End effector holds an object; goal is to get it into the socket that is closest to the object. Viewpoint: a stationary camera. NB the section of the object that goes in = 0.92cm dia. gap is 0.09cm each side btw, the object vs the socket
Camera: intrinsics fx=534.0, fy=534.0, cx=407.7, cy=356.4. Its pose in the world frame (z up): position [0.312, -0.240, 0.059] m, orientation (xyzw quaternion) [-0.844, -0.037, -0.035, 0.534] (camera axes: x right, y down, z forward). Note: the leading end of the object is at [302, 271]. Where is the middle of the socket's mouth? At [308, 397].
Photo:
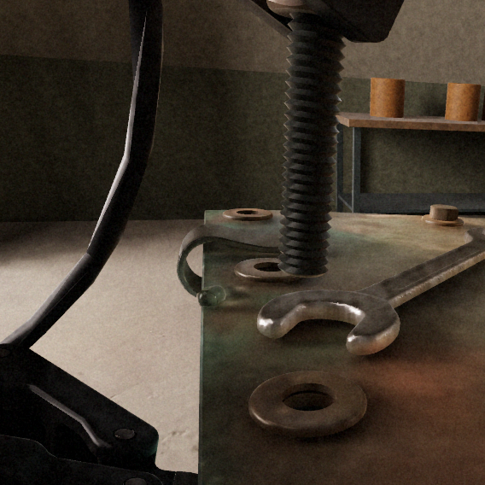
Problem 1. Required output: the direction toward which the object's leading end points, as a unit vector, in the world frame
[-0.04, -0.03, -1.00]

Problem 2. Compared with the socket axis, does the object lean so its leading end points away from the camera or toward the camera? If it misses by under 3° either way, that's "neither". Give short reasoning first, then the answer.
If it were straight, the object would be seen about 73° from end-on
It's seen about 74° from end-on
Its back end leans 74 - 73 = 1° away from the camera, so its leading end points toward the camera
Final answer: neither

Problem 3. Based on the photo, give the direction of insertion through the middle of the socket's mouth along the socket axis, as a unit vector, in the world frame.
[0.00, 0.00, -1.00]

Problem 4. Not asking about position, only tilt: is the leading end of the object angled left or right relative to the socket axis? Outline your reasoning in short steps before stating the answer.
Leading end at [302, 271]
30 mm back along its center line: [313, 91]
If it were straight, that would be at [305, 89]
The difference has a component of 8.3 px right
At about 6.38 px/mm, that's 8.3 / 6.38 = 1.3 mm
Its back end leans asin(1.3 / 30) = 2° that way, so its leading end points left
Final answer: left

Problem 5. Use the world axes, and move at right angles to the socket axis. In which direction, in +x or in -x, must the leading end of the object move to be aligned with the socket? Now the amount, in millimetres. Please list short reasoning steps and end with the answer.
Move right ≈ 1.6 mm, along [0.98, 0.19, 0.00]
Move away from the camera ≈ 0.4 mm, along [-0.19, 0.98, 0.00]
x: 1.6 × 0.98 + 0.4 × -0.19 = 1.5 mm
Final answer: 1.5 mm +x

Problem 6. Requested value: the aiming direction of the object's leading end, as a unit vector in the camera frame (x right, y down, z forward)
[-0.14, 0.90, 0.40]

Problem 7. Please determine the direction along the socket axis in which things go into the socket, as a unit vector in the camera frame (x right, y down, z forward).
[-0.10, 0.90, 0.43]

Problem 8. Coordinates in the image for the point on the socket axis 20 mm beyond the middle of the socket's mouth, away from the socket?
[310, 306]

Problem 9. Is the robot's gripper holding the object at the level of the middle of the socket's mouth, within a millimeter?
no

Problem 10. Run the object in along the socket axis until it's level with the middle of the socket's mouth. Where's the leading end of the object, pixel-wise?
[301, 398]
